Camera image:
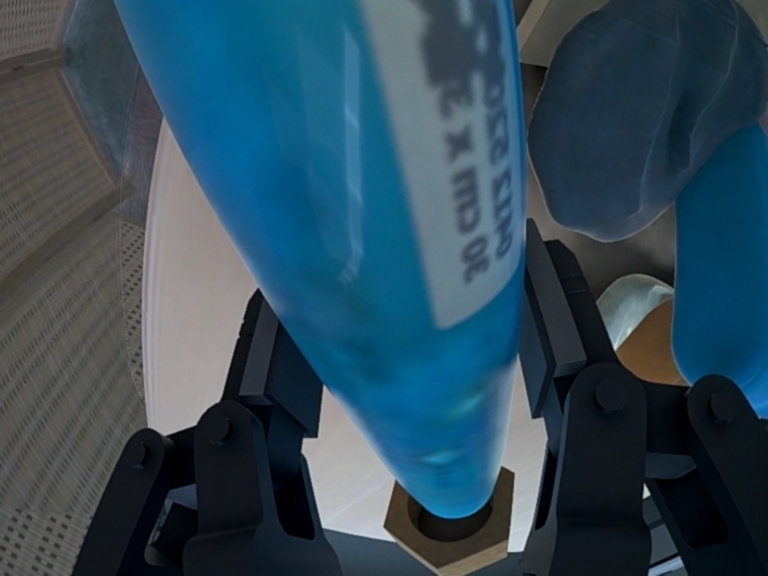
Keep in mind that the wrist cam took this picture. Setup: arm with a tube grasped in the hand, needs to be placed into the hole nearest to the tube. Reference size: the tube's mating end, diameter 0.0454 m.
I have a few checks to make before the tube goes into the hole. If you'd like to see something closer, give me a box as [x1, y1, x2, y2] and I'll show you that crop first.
[220, 130, 640, 550]
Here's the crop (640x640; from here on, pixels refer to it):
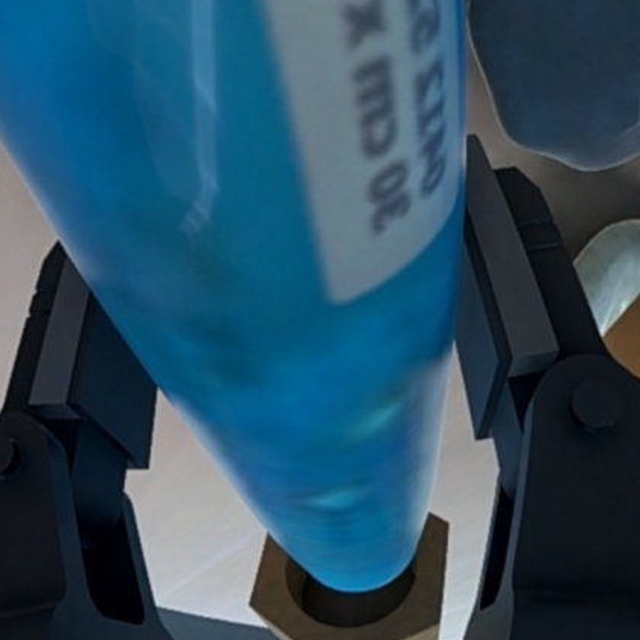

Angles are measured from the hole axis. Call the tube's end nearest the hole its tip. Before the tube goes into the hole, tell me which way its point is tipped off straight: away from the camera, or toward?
Away

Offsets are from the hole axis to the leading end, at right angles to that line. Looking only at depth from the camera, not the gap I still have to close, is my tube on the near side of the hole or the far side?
It's on the far side.

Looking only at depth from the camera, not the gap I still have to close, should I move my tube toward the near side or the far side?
Toward the near side.

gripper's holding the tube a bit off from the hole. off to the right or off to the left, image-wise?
to the right

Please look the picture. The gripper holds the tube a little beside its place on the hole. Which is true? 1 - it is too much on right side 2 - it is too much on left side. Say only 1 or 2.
1
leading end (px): [357, 533]
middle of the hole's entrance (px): [350, 566]
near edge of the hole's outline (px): [367, 625]
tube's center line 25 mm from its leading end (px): [352, 515]
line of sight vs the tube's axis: 14 degrees
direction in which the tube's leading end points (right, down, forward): [0.22, 0.67, 0.71]
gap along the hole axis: 16.7 mm
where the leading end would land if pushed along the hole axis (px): [361, 550]
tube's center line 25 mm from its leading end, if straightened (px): [349, 503]
